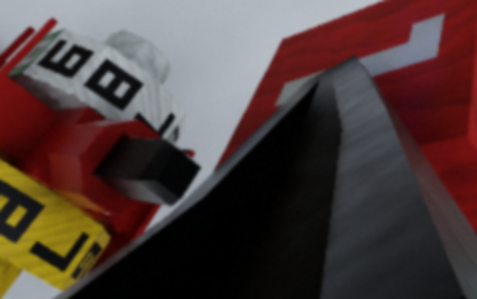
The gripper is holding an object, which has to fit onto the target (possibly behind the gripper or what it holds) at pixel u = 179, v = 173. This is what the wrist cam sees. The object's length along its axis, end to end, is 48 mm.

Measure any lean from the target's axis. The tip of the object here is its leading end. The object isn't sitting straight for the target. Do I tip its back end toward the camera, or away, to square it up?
Toward

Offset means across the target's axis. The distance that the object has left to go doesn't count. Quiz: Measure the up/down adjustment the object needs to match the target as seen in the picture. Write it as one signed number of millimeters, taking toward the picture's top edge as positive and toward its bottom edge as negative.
-9.0 mm

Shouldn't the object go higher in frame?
No

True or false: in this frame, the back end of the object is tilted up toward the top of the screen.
True
